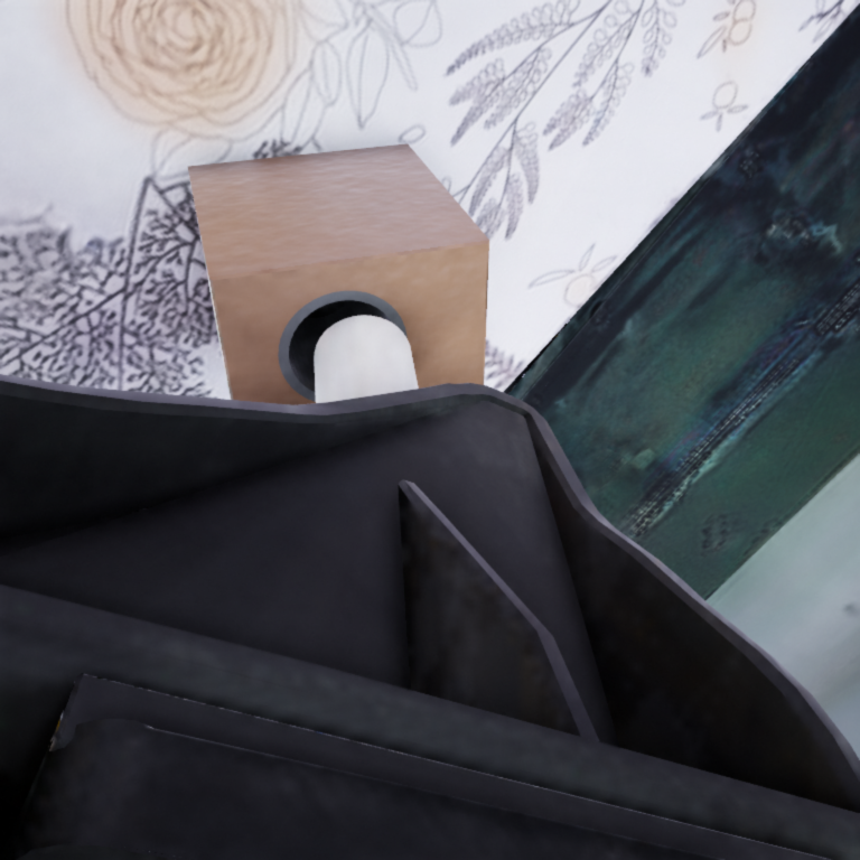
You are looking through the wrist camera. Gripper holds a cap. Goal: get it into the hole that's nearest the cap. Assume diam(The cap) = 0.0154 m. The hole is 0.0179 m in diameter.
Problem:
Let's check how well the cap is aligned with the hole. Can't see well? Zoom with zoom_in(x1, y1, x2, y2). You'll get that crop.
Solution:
zoom_in(230, 210, 480, 460)
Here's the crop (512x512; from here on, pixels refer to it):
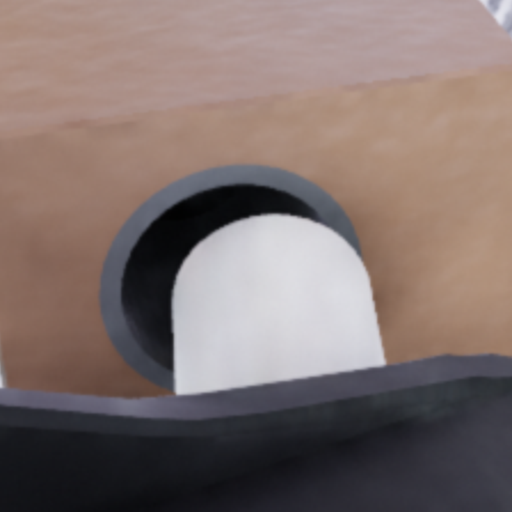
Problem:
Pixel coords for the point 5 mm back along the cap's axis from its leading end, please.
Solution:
(275, 331)
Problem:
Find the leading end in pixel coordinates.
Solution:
(271, 294)
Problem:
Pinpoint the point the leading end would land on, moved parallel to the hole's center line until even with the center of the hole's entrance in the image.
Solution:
(262, 274)
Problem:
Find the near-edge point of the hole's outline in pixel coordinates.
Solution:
(193, 194)
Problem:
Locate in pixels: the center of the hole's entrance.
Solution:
(233, 286)
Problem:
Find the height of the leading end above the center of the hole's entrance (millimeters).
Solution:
3.1 mm
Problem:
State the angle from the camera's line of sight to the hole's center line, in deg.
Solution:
32°
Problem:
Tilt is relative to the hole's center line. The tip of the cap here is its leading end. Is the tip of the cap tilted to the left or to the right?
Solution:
The tip is tilted to the right.
